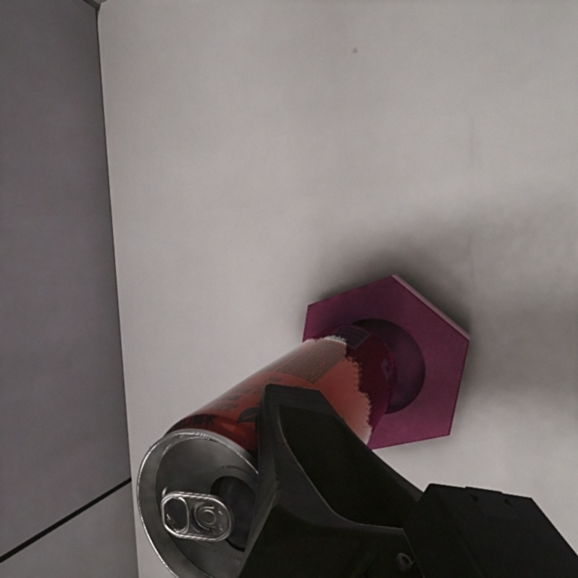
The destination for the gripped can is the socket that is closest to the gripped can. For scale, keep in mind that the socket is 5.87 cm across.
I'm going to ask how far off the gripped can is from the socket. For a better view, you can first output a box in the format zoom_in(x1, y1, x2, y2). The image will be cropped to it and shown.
zoom_in(140, 248, 470, 578)
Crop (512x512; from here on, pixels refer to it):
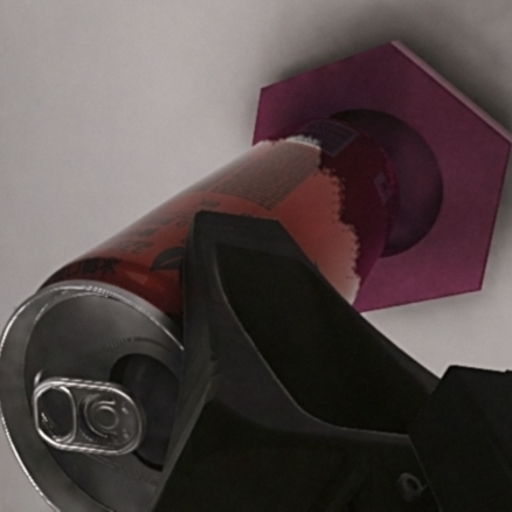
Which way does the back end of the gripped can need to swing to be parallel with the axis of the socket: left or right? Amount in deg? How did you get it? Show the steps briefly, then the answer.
Leading end at (331, 184)
50 mm back along its center line: (286, 231)
If it were straight, that would be at (290, 220)
The difference has a component of 4.3 px left
At about 2.99 px/mm, that's 4.3 / 2.99 = 1.4 mm
Its back end leans asin(1.4 / 50) = 2° that way, so its leading end points right
So: right, 2°
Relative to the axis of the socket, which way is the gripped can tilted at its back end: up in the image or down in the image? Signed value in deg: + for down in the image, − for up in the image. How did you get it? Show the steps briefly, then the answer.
Leading end at (331, 184)
50 mm back along its center line: (286, 231)
If it were straight, that would be at (290, 220)
The difference has a component of 11.1 px down in the image
At about 3.05 px/mm, that's 11.1 / 3.05 = 3.6 mm
Its back end leans asin(3.6 / 50) = 4° that way, so its leading end points up in the image
So: 4
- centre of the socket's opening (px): (364, 183)
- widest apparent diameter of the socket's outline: 156 px
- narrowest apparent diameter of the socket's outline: 143 px
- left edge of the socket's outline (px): (292, 176)
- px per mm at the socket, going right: 2.6
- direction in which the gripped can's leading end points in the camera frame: [0.43, -0.14, 0.89]
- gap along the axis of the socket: 4.1 mm
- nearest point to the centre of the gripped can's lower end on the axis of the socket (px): (361, 186)
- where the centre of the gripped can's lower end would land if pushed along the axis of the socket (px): (333, 181)
